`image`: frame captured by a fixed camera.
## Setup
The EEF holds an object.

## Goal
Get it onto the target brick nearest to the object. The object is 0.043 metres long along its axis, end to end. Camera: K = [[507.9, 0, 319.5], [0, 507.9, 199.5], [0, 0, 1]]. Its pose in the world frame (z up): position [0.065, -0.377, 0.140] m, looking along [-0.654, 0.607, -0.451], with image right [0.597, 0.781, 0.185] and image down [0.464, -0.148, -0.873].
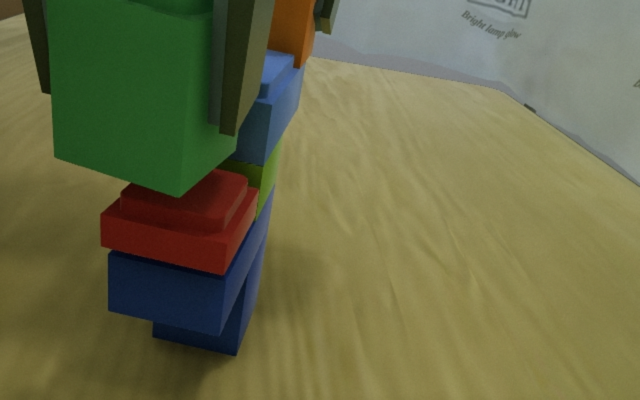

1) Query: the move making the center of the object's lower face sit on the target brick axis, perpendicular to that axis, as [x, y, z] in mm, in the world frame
[5.0, 8.0, 0.0]

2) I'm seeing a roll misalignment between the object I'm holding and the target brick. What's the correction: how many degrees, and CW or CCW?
7° CCW

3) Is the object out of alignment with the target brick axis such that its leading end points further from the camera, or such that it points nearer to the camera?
further

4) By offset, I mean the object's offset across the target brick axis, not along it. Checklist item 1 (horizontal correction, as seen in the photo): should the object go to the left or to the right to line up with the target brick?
Right

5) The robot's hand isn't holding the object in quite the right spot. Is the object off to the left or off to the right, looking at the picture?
It's off to the left.

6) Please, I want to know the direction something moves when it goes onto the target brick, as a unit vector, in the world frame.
[0.00, 0.00, -1.00]

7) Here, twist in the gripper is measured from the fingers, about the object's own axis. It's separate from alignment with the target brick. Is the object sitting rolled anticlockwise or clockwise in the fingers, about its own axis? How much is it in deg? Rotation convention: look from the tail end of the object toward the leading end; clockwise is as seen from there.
clockwise, 9 degrees

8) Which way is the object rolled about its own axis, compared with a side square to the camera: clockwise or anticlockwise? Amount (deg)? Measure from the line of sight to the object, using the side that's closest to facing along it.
clockwise, 30 degrees

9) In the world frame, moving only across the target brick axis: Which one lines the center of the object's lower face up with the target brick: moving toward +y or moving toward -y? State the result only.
+y
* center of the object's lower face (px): (153,154)
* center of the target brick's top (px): (188,184)
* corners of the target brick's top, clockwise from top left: (114,194), (160,154), (251,175), (222,219)
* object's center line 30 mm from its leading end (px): (159,34)
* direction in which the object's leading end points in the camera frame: [-0.20, 0.86, 0.47]

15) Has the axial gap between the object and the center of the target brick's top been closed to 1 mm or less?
no
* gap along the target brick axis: 7 mm
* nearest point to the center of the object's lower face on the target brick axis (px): (190,158)
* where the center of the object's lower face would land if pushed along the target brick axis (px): (152,179)
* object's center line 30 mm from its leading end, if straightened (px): (157,33)
